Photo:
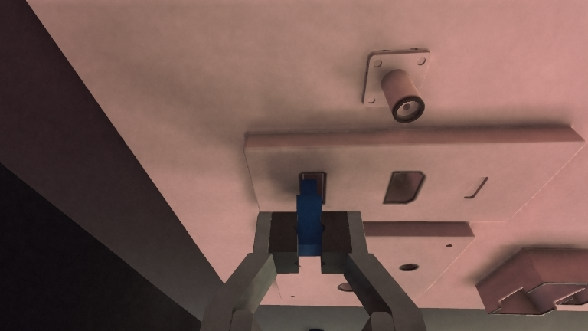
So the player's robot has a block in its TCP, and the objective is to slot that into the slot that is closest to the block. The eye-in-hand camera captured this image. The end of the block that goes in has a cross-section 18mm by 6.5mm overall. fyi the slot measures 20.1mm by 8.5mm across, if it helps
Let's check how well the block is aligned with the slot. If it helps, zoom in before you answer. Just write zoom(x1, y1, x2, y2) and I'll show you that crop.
zoom(260, 130, 390, 260)
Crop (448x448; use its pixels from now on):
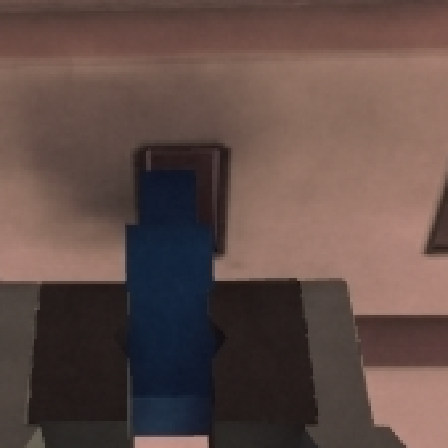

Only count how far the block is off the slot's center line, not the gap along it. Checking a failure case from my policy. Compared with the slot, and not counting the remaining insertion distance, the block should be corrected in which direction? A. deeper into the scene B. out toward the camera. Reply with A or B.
B

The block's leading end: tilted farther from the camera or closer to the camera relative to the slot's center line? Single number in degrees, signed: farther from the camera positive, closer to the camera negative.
-0.5

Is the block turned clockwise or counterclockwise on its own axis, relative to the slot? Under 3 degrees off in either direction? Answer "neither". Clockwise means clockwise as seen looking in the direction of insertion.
neither
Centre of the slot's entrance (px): (183, 205)
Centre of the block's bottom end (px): (169, 215)
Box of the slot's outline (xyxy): [144, 150, 220, 253]
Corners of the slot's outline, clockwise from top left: (144, 151), (220, 150), (217, 252), (150, 253)
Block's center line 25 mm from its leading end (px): (173, 410)
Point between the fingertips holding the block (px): (168, 298)
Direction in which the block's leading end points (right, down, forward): [0.02, -0.74, 0.67]
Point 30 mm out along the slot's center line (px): (188, 447)

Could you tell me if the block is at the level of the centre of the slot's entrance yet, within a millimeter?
Yes
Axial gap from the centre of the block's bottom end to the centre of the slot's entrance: 0.2 mm
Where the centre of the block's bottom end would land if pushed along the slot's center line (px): (169, 214)
